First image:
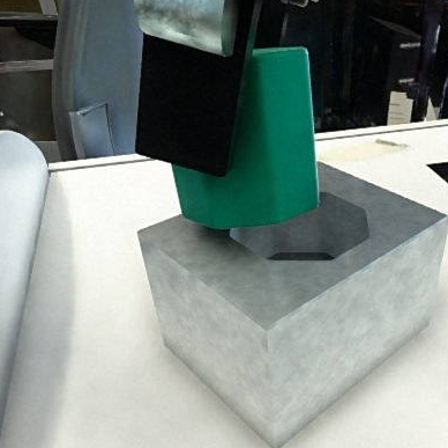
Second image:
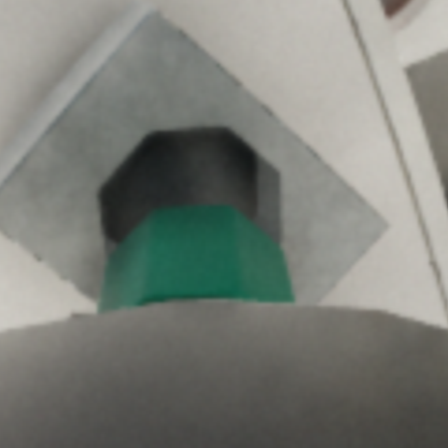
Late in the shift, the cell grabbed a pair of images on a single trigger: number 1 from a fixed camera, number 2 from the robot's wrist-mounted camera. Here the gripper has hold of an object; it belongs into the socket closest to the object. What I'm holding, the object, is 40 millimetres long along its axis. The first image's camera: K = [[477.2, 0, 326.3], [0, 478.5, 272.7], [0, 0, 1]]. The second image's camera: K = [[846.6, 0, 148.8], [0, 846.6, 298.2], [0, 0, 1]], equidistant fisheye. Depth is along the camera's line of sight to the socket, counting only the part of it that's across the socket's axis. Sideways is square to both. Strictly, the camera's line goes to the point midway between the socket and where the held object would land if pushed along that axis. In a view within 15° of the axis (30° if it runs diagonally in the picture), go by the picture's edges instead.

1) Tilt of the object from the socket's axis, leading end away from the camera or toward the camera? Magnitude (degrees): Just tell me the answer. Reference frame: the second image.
toward, 1.5°

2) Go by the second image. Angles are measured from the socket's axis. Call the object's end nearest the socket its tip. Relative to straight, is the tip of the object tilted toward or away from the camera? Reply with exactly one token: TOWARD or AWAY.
TOWARD

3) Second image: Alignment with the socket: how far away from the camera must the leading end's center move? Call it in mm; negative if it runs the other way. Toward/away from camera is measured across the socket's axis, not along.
-12.6

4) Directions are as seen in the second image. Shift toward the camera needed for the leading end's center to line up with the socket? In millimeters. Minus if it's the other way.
12.6

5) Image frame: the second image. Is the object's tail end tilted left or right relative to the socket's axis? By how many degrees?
left, 10.3°

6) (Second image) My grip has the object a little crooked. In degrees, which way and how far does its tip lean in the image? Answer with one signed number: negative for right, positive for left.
-10.3°
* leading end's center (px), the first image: [253, 204]
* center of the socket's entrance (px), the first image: [300, 222]
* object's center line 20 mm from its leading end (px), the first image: [243, 135]
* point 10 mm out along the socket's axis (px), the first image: [299, 191]
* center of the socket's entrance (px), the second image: [192, 219]
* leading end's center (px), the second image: [196, 285]
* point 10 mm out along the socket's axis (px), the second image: [200, 233]
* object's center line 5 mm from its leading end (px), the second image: [197, 296]
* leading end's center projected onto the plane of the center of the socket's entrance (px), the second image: [193, 277]
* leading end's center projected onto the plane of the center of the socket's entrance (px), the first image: [254, 220]
